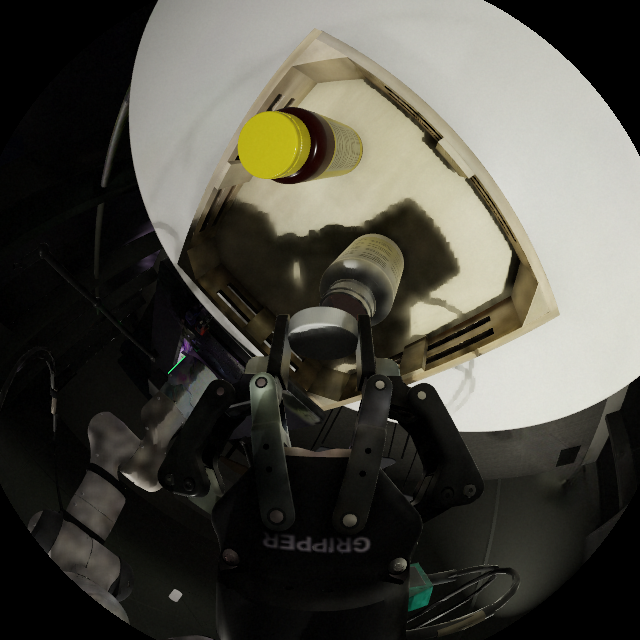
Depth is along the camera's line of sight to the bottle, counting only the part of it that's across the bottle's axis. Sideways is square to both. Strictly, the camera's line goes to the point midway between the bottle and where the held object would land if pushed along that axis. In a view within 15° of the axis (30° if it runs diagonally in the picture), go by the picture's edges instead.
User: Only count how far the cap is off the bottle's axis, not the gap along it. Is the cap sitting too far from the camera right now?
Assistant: No

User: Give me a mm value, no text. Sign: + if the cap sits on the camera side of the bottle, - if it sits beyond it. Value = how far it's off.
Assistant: 3.7

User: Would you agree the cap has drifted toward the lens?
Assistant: Yes

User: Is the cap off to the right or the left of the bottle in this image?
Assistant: The left

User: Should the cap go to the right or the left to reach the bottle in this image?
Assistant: The right

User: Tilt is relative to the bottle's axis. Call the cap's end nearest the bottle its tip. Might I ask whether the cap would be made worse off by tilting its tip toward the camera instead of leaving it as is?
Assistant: Yes

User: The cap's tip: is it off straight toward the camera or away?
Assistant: Toward, by 10°.

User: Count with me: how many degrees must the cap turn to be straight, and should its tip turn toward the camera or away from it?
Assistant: 10 degrees, away from the camera.

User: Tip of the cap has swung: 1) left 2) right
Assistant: 1

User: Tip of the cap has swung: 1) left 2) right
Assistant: 1
